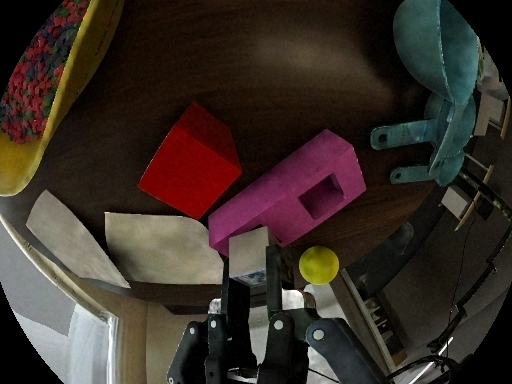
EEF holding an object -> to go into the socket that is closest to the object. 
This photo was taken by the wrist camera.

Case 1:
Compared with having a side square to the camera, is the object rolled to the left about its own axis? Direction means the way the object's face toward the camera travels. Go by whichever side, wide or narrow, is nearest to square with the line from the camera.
yes
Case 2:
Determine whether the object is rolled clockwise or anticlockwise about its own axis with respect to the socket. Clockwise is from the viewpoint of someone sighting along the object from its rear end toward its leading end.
clockwise
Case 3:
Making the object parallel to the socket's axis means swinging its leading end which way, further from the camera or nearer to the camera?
further
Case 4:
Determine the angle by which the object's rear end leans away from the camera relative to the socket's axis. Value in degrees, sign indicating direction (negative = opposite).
6.8
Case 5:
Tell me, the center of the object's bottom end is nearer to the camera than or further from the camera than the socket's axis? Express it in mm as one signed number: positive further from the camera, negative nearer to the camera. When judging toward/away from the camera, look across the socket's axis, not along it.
-7
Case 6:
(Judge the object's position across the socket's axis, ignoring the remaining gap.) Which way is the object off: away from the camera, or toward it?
toward
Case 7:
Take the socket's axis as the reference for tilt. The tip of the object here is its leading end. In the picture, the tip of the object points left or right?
right
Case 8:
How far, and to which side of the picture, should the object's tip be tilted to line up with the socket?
7.4° to the left
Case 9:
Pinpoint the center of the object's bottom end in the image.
(256, 241)
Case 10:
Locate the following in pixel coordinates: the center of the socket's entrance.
(256, 243)
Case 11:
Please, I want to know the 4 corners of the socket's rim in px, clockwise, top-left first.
(227, 244), (260, 223), (282, 242), (253, 259)
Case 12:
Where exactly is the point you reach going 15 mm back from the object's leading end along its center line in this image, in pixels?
(258, 260)
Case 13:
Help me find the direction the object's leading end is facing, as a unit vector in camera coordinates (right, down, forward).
[-0.09, -0.69, 0.72]
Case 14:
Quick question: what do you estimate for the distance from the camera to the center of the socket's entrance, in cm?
13.7 cm
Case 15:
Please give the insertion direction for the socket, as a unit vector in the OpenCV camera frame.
[-0.20, -0.57, 0.79]
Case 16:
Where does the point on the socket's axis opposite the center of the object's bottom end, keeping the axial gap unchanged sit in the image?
(257, 246)
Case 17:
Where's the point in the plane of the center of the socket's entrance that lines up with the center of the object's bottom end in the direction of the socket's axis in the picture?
(255, 237)
